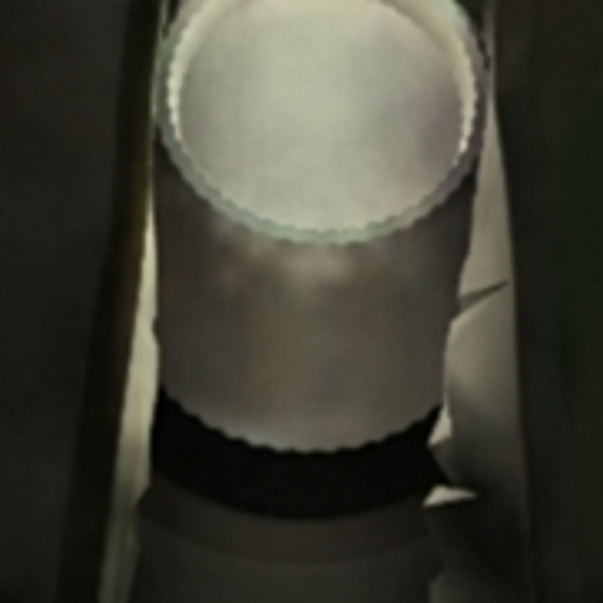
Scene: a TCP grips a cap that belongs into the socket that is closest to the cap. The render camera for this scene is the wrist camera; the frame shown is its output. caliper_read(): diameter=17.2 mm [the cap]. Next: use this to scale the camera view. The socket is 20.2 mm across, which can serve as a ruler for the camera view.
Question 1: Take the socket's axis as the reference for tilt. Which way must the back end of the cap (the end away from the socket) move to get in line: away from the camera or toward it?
Away from the camera
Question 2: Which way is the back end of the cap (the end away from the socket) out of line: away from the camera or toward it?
Toward it
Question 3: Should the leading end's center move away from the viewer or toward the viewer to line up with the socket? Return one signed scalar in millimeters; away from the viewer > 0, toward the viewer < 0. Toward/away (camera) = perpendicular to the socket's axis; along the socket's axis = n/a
-0.3
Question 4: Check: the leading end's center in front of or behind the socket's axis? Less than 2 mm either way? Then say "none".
none
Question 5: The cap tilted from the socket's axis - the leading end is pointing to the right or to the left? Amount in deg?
0°
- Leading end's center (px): (309, 281)
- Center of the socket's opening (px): (303, 319)
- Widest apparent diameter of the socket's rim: 429 px
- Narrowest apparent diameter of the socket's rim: 380 px
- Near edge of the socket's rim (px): (289, 522)
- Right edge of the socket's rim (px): (518, 332)
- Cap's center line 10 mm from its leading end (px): (318, 178)
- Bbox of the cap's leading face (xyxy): [120, 118, 494, 457]
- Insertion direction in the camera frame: [-0.09, 0.63, 0.77]
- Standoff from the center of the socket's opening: 3.1 mm
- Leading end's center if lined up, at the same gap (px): (306, 287)
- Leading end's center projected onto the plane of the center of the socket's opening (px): (306, 314)
